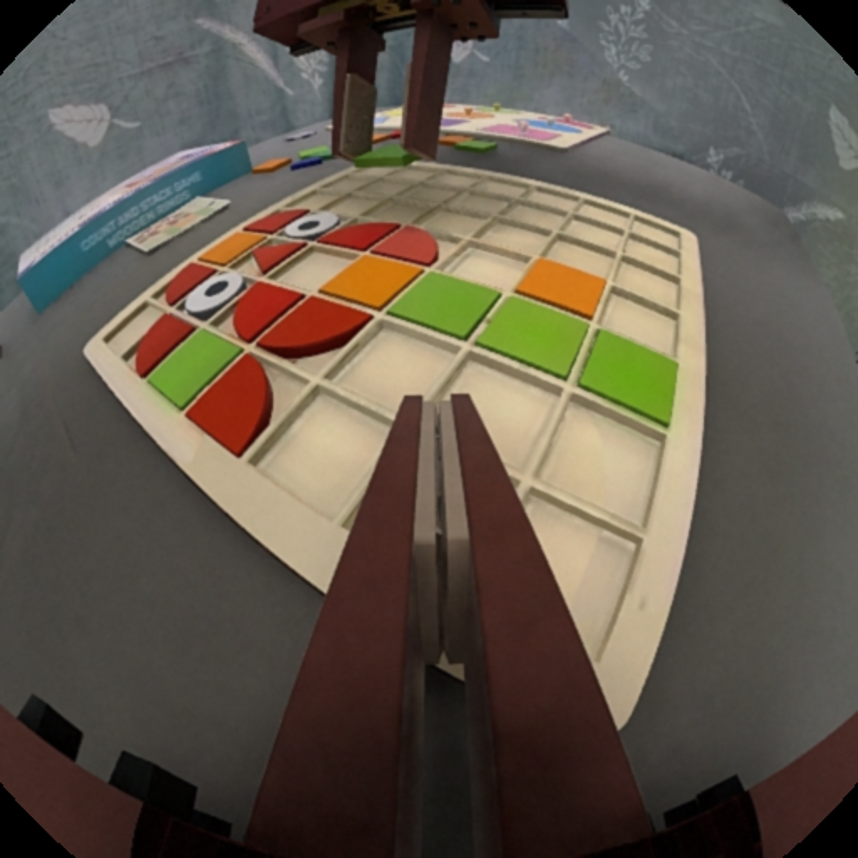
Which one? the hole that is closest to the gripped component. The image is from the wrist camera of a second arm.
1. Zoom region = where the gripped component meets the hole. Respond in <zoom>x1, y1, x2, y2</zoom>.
<zoom>310, 80, 480, 250</zoom>
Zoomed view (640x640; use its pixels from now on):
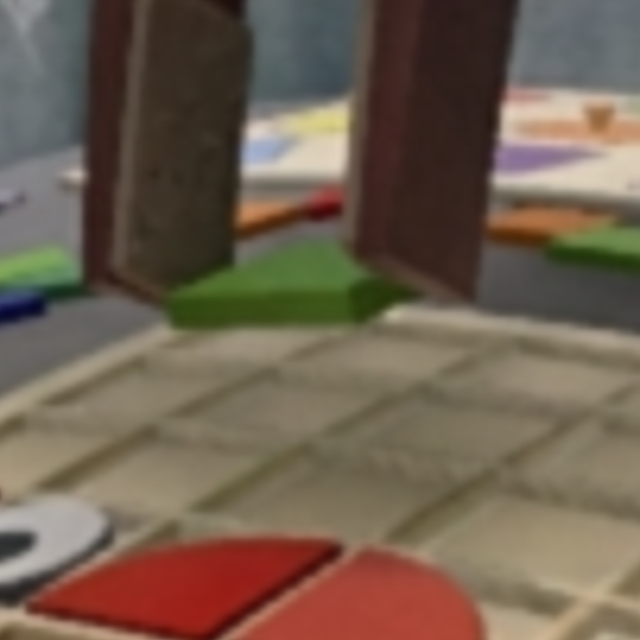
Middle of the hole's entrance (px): (340, 485)
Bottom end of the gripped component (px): (325, 298)
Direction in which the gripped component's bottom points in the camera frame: [0.11, 0.60, 0.79]
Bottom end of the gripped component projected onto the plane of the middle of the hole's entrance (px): (341, 485)

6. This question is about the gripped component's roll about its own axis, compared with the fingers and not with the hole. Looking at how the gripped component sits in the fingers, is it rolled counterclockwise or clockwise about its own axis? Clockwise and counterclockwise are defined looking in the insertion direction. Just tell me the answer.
Clockwise

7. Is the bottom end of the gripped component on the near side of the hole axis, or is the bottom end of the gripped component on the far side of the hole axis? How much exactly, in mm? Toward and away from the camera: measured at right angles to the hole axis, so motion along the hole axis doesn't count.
Unclear from this view: probably between 4.0 mm to the near side and 6.0 mm to the far side. A closer look or another angle would help.

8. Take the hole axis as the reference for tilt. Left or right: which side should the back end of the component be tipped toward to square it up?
Right

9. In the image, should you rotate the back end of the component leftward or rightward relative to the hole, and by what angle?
Rightward, 4.1°
